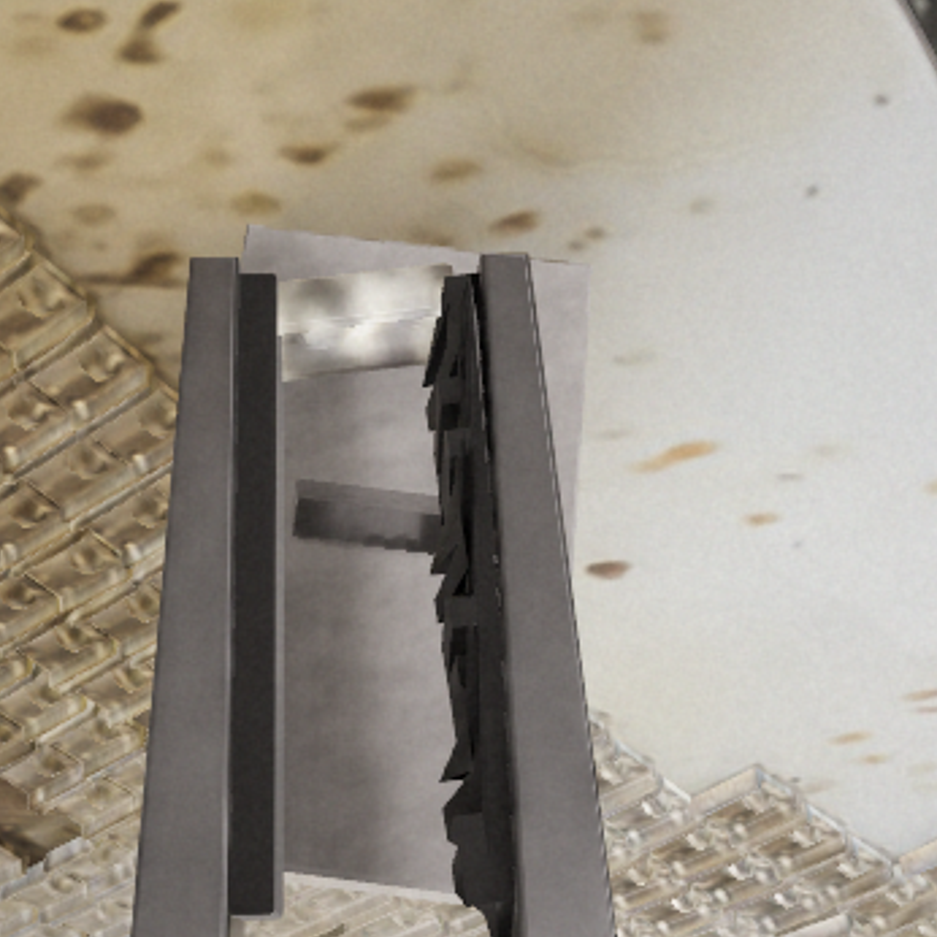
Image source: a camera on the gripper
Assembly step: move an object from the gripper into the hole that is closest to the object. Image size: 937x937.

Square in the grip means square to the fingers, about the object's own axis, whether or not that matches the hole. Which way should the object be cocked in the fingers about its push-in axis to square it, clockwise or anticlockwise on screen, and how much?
clockwise, 6°
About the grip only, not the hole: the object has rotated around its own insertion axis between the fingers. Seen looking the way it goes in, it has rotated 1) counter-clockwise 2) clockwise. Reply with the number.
1
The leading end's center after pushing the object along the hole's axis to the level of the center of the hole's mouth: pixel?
[353, 459]
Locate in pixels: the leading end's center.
[358, 350]
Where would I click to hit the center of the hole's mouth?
[373, 517]
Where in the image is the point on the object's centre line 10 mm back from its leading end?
[359, 308]
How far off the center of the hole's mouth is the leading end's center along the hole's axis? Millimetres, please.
Hard to tell from nearly end-on: about 29 to 47 mm. A side view would help.
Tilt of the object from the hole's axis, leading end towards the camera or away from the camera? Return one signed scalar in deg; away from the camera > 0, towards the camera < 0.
0
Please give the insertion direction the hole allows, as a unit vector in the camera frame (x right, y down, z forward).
[-0.02, 0.42, 0.91]
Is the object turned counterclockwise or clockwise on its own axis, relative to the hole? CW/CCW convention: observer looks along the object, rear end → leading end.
counterclockwise
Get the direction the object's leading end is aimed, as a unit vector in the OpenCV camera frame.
[-0.02, 0.42, 0.91]
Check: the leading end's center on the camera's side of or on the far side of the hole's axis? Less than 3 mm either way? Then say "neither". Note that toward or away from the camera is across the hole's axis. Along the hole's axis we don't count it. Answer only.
far side
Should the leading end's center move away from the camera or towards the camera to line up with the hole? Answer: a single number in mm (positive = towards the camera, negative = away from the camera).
6.2
